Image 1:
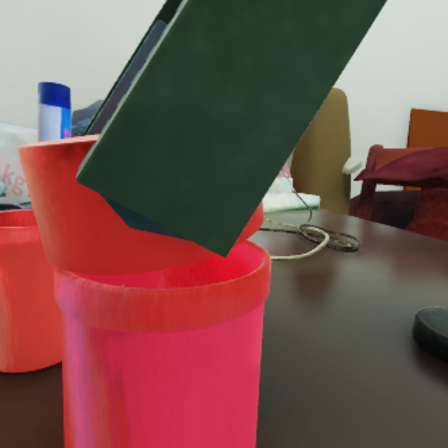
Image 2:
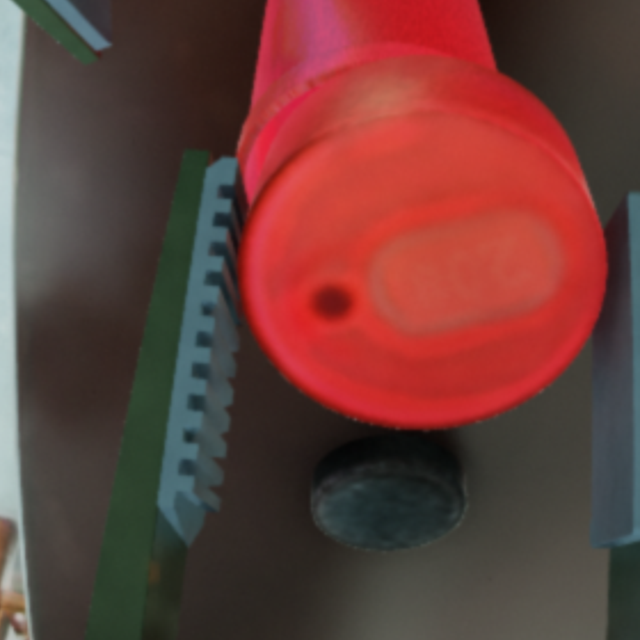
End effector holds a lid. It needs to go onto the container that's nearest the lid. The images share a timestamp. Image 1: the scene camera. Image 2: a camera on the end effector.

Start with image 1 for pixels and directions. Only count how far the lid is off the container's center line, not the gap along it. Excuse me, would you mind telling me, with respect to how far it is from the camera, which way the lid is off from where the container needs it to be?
Too far from the camera
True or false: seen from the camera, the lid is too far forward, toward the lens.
False
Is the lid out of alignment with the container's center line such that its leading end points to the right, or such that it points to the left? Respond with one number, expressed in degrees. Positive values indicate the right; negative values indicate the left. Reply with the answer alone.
+9.7
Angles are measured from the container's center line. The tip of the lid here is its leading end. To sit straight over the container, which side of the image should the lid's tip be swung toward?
Left
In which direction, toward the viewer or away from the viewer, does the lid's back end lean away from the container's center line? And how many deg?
7.2° toward
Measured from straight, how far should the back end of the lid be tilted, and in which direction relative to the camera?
7.2°, away from the camera
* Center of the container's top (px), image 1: [169, 249]
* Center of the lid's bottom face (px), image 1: [160, 222]
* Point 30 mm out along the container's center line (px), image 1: [171, 118]
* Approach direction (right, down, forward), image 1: [-0.04, 0.99, 0.13]
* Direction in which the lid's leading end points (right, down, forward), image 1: [0.10, 0.95, 0.28]
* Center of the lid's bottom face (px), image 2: [421, 213]
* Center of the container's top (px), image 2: [382, 195]
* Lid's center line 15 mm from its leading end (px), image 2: [421, 259]
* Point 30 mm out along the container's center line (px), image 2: [389, 325]
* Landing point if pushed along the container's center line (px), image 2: [419, 193]
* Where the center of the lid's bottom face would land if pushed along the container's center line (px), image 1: [160, 243]
